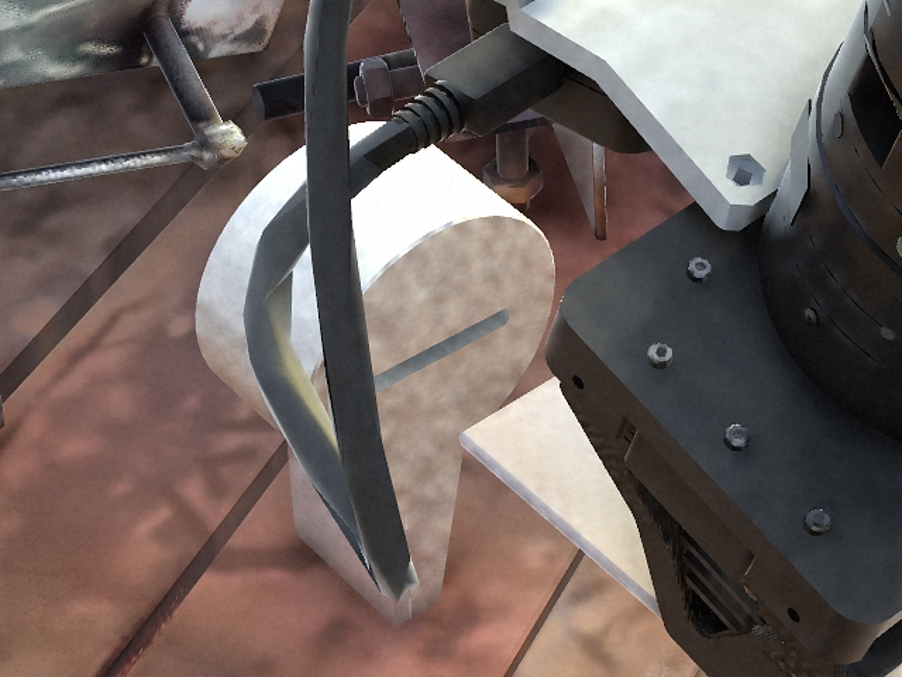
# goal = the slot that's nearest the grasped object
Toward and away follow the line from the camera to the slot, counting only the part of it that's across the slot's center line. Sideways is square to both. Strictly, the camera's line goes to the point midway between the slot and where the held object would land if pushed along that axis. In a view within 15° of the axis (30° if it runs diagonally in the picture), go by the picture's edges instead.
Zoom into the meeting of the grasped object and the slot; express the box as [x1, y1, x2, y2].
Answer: [280, 190, 720, 630]
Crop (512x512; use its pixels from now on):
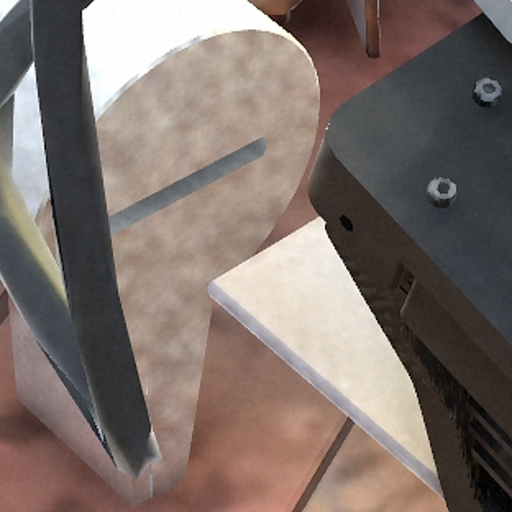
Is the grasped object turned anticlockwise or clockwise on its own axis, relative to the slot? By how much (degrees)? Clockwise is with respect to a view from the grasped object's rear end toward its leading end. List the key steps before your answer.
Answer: Across its leading end, its midline runs from (207, 289) to (376, 187)
Matched to the slot, that would run from (207, 283) to (376, 193)
So it's rolled about 4° anticlockwise
=> 4° anticlockwise
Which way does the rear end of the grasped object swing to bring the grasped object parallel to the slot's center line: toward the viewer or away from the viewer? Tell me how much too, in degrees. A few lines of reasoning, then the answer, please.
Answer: Leading end at (293, 237)
10 mm back along its center line: (333, 271)
If it were straight, that would be at (334, 271)
The difference has a component of 0.4 px toward the viewer
At about 3.14 px/mm, that's 0.4 / 3.14 = 0.1 mm
Its rear end leans asin(0.1 / 10) = 1° that way, so its leading end points away from the viewer
=> 1° away
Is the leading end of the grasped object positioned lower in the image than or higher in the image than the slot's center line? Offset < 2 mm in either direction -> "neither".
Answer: Higher
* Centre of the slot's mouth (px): (179, 189)
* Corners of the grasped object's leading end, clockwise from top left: (207, 282), (376, 180), (376, 193), (207, 295)
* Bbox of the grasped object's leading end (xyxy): [207, 180, 376, 295]
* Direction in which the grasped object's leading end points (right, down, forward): [-0.63, -0.53, 0.56]
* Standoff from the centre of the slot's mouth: 23.2 mm
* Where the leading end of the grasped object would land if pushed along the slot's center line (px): (202, 161)
